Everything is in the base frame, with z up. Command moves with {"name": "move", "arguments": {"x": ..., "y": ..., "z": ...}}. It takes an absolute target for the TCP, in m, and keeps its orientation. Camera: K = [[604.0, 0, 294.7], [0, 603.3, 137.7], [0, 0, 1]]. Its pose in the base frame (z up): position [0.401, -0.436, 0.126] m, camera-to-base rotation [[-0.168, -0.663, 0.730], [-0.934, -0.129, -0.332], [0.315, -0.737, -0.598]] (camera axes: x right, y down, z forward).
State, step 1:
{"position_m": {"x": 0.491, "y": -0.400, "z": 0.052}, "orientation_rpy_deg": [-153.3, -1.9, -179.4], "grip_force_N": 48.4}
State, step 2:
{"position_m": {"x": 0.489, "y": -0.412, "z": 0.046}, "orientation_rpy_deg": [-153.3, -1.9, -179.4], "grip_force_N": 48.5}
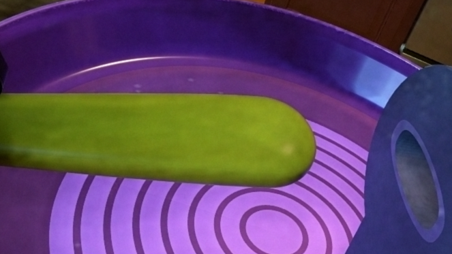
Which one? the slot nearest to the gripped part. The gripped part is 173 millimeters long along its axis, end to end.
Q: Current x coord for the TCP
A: 0.489 m
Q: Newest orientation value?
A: [-153.3, -1.9, -179.4]
